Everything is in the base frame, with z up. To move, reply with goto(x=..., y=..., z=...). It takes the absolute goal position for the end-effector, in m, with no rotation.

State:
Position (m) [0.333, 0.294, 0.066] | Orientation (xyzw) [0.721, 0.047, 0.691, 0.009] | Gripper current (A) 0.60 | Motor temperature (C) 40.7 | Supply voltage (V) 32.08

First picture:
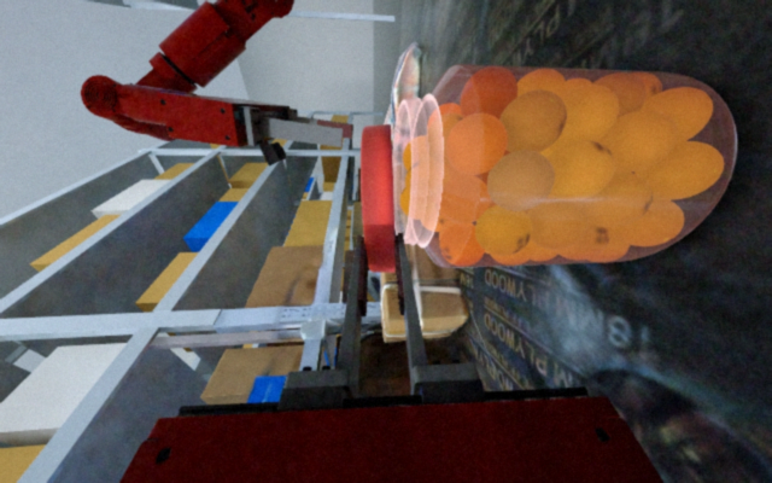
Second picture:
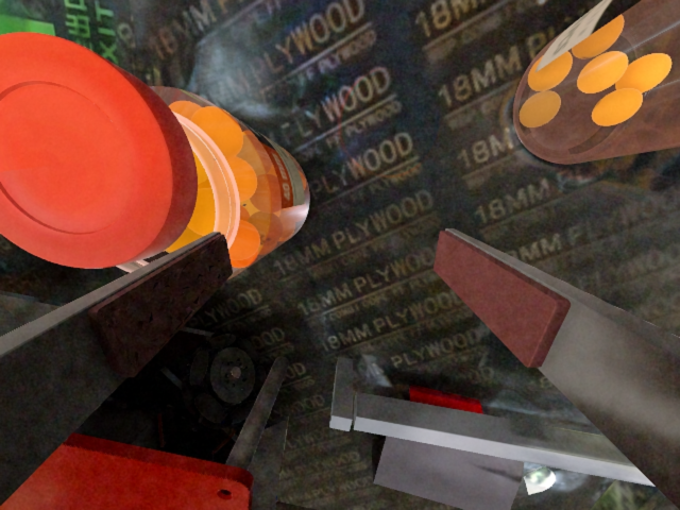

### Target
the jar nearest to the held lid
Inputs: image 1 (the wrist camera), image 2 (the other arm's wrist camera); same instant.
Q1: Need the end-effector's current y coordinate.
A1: 0.294 m
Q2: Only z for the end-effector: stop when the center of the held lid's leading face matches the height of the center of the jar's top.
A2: goto(x=0.333, y=0.294, z=0.059)
